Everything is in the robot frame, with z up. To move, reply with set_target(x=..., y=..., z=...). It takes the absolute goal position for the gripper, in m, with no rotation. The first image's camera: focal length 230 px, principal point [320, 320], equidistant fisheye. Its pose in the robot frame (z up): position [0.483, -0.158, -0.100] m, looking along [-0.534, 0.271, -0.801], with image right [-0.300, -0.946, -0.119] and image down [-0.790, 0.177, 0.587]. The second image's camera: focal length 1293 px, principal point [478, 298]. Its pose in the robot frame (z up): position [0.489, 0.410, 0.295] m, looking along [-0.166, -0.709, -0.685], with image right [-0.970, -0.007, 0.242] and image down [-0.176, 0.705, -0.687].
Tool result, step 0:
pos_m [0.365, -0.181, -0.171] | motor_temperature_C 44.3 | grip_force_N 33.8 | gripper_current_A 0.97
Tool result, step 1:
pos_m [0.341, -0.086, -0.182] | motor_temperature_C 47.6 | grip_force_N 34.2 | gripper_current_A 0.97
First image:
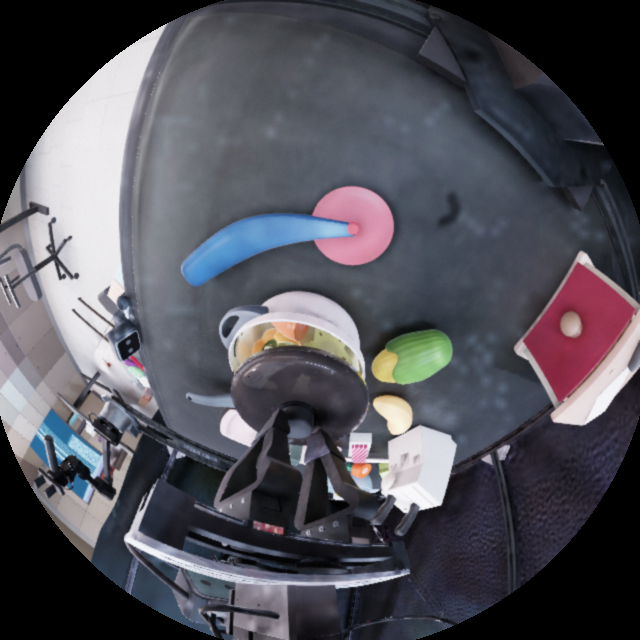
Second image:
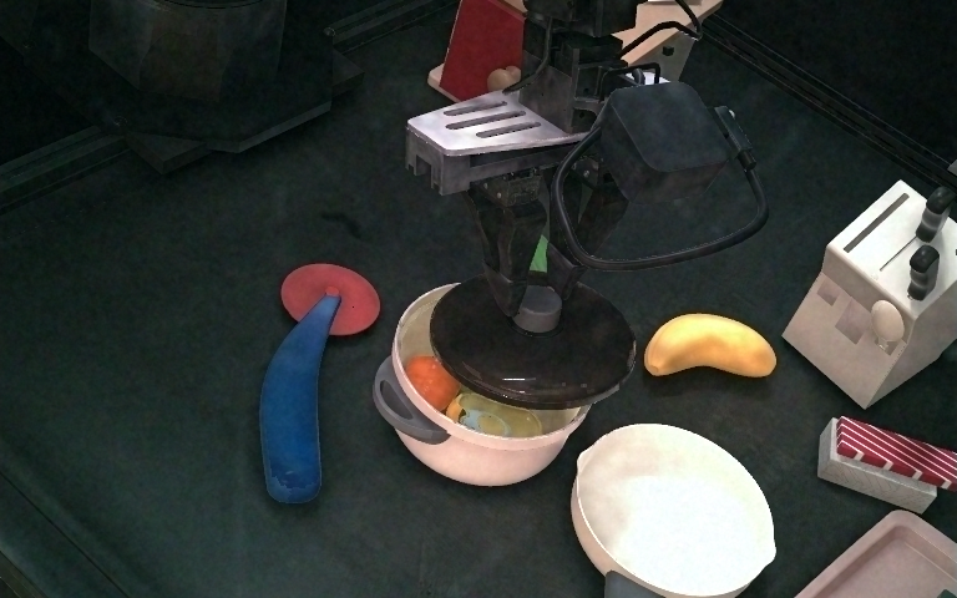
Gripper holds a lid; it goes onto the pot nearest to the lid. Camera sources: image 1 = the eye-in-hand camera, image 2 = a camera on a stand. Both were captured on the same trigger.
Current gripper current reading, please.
0.97 A
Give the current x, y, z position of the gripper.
[0.341, -0.086, -0.182]
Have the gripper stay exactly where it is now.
set_target(x=0.341, y=-0.086, z=-0.182)
